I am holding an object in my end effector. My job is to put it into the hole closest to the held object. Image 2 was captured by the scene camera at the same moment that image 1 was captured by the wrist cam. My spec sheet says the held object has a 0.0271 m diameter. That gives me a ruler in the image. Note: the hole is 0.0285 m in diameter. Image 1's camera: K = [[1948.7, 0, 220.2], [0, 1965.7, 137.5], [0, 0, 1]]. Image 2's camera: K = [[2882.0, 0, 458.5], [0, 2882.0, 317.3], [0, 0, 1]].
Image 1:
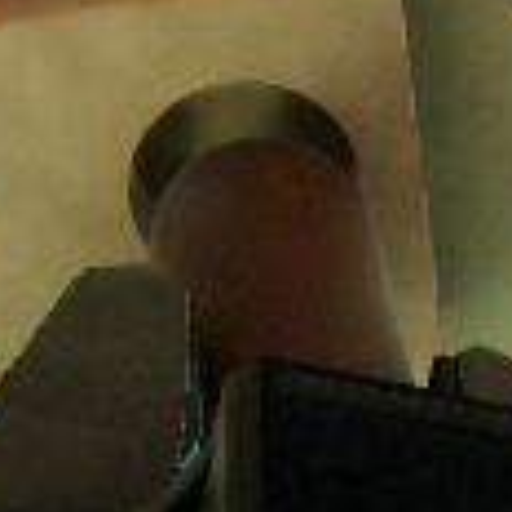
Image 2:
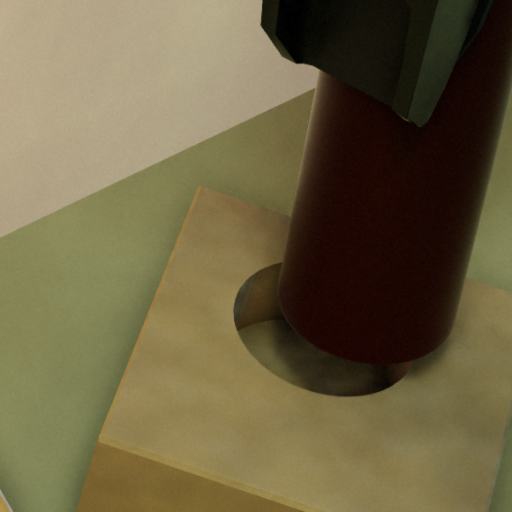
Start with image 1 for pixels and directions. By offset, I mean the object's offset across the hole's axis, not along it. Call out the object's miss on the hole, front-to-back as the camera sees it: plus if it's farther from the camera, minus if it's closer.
+4.5 mm
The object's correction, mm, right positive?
-1.9 mm
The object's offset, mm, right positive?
1.9 mm
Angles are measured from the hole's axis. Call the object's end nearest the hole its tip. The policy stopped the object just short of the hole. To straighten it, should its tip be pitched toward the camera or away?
Its tip should be pitched toward the camera.
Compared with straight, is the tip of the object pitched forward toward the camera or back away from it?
The tip is pitched back away from the camera.
